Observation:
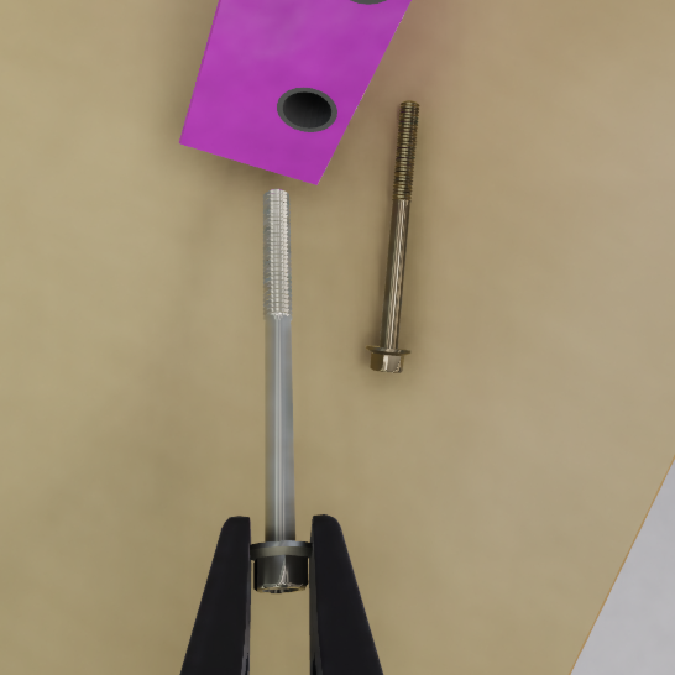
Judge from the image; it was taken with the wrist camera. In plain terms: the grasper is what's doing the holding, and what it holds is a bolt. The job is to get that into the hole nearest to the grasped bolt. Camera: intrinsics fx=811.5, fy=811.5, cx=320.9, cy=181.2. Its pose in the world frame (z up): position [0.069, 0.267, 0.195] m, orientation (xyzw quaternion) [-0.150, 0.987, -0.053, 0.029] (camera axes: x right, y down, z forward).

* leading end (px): (276, 193)
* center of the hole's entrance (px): (307, 110)
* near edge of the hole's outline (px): (310, 92)
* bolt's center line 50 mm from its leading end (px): (279, 484)
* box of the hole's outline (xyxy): [282, 91, 331, 128]
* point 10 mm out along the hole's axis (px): (300, 148)
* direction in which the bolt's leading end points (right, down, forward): [-0.04, -0.83, 0.55]
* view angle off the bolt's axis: 57 degrees
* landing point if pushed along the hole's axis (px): (290, 124)
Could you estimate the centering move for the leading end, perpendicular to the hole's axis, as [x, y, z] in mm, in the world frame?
[-2.7, -3.0, 3.5]
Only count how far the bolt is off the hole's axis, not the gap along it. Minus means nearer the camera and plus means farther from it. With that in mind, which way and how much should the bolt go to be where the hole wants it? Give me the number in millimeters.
-5 mm
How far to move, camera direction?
5 mm toward the camera.
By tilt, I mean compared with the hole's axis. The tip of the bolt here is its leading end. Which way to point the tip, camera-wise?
Away from the camera.
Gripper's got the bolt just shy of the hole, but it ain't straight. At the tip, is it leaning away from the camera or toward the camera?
Toward
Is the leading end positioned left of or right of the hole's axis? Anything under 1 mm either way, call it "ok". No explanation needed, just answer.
left
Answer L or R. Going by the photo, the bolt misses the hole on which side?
L
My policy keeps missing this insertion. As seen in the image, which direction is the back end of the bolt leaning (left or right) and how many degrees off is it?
Right, 10 degrees
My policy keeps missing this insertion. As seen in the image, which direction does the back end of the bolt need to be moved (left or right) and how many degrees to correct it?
Left, 10 degrees
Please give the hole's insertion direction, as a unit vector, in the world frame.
[0.16, -0.80, -0.57]
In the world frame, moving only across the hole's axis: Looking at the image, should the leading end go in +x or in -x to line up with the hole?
-x
